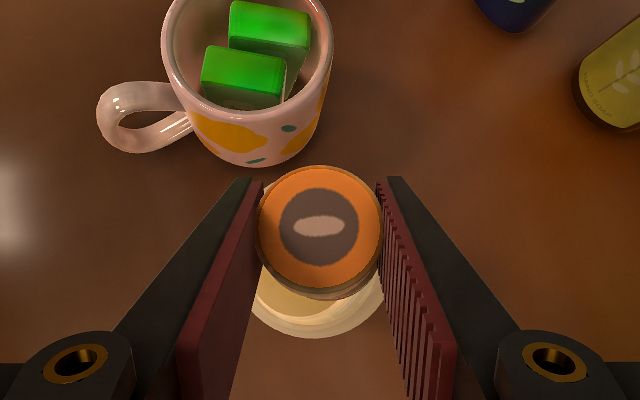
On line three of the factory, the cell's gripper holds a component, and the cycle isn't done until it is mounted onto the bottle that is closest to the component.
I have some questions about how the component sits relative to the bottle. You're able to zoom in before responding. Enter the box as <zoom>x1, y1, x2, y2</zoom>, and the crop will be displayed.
<zoom>200, 70, 480, 350</zoom>
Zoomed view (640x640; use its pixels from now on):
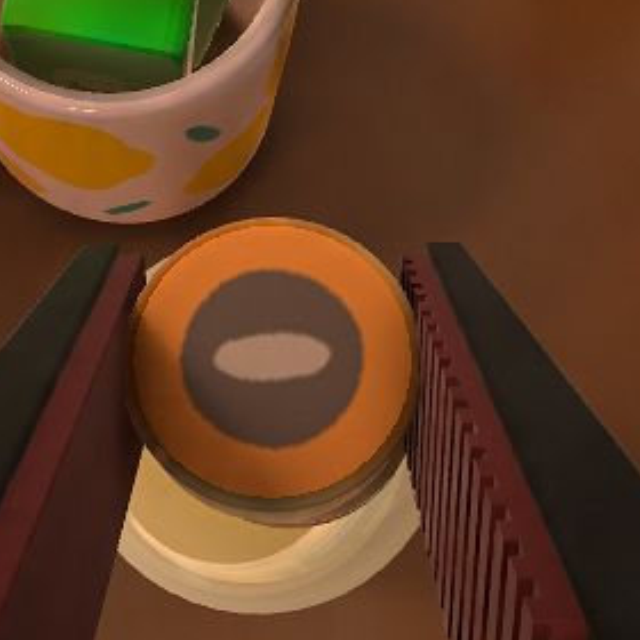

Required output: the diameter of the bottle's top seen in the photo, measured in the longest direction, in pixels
258 px

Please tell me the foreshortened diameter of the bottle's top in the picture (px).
248 px

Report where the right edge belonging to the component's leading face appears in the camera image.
[411, 379]

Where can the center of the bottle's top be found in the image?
[295, 392]

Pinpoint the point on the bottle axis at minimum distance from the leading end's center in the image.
[308, 383]

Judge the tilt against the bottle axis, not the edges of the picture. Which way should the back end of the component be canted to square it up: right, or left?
It should be canted right.

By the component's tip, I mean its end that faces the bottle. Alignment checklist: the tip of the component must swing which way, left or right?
left

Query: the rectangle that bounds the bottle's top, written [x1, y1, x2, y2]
[168, 268, 420, 523]

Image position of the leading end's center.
[273, 381]

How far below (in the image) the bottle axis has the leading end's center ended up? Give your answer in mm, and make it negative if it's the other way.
-0.2

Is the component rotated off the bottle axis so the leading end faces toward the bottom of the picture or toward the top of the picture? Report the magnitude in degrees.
down, 5.0°

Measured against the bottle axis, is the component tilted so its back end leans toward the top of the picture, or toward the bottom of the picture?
up

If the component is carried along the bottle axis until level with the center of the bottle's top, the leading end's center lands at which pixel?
[263, 391]

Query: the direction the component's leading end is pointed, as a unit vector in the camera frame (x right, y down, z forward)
[0.01, 0.27, 0.96]
